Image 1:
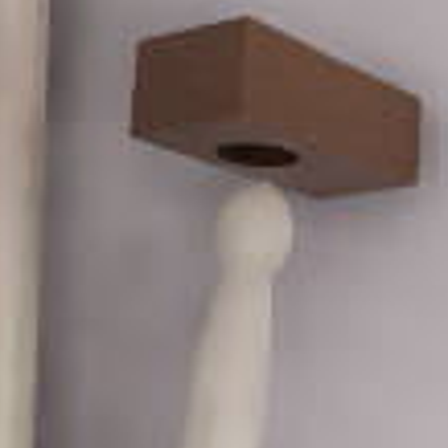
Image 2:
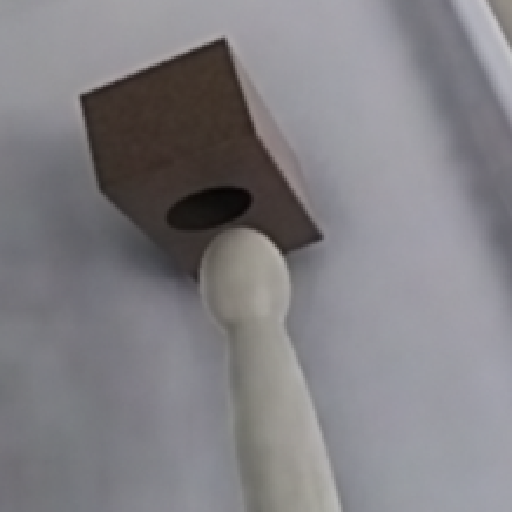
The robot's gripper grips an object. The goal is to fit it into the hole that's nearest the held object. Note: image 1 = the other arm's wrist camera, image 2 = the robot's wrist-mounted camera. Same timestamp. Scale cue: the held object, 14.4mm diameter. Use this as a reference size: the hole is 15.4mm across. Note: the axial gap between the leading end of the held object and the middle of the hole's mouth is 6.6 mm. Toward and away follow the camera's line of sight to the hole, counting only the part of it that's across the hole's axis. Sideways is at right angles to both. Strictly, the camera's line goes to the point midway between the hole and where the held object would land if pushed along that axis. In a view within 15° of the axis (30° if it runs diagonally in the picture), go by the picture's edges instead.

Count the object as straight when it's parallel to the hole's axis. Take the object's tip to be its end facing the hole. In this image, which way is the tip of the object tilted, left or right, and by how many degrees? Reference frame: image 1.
Right, 4 degrees
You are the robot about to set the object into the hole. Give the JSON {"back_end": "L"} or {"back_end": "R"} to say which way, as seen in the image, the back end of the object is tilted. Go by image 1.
{"back_end": "L"}
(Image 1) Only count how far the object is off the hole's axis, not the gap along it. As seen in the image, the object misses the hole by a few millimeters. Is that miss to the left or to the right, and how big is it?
To the right, 1 mm
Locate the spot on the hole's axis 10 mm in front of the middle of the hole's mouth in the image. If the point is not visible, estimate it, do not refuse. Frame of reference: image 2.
[224, 260]
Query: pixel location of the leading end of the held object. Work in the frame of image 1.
[259, 183]
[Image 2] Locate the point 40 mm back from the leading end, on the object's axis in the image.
[281, 461]
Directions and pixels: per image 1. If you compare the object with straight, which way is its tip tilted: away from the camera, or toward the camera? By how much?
Toward the camera, 2 degrees
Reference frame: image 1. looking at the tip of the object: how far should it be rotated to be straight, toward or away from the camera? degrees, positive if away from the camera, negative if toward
+2°
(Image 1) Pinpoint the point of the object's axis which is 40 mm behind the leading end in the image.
[227, 391]
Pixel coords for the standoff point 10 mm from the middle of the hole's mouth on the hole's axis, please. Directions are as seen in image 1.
[253, 205]
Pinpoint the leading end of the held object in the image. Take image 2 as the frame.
[234, 231]
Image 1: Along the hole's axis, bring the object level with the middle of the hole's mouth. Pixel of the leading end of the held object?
[261, 149]
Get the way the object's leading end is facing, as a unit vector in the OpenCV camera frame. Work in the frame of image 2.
[-0.17, -0.76, 0.62]
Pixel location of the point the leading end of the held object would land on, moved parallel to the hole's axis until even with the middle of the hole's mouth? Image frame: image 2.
[224, 197]
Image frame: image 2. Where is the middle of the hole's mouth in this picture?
[209, 209]
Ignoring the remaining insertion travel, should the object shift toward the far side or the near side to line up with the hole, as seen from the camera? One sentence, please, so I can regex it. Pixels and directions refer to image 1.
It should shift toward the far side.
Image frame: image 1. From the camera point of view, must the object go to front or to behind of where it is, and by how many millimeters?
To behind, 4 mm
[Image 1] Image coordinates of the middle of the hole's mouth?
[257, 155]
